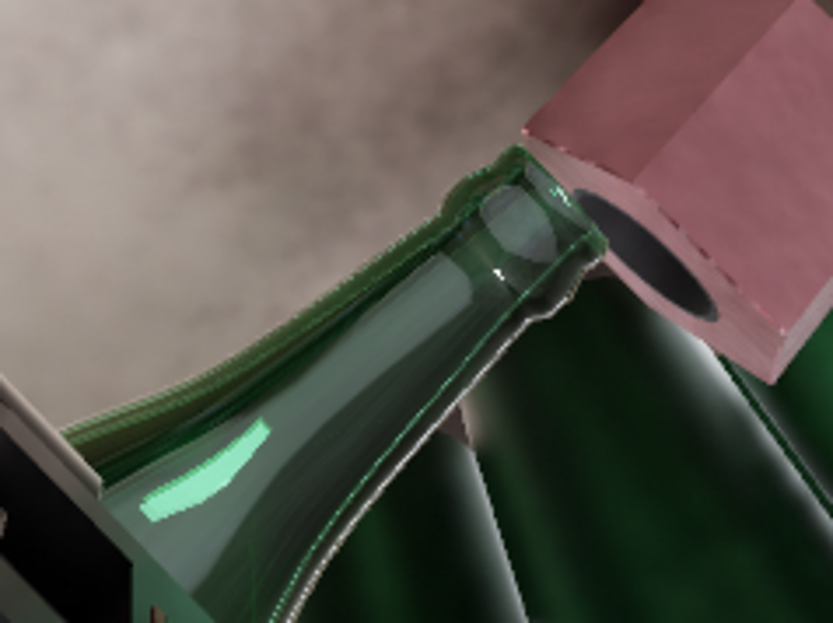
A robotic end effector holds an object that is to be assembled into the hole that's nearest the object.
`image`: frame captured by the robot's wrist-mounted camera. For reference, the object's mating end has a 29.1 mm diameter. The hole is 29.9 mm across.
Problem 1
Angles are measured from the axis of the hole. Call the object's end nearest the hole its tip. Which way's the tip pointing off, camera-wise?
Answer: Toward the camera.

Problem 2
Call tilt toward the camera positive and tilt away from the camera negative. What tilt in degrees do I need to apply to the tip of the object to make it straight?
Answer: -9.4°

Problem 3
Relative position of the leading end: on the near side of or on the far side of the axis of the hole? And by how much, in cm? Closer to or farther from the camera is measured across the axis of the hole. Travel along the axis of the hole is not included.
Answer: Unclear from this view: somewhere between 1.10 cm to the near side and 0.10 cm to the far side. A closer look or another angle would help.

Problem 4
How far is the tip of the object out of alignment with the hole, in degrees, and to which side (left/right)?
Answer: 5.6 degrees, right

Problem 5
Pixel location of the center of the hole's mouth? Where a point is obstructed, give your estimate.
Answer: (641, 254)

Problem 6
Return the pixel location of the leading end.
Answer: (562, 193)

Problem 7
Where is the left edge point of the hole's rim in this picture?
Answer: (578, 196)

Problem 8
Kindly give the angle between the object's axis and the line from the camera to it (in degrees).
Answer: 86.3

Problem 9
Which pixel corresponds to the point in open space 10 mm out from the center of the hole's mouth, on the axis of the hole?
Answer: (606, 294)

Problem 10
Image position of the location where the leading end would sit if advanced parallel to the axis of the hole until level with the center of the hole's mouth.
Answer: (571, 183)

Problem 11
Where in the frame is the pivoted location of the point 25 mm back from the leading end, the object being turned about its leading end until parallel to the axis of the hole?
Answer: (471, 291)

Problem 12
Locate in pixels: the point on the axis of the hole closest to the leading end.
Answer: (632, 264)
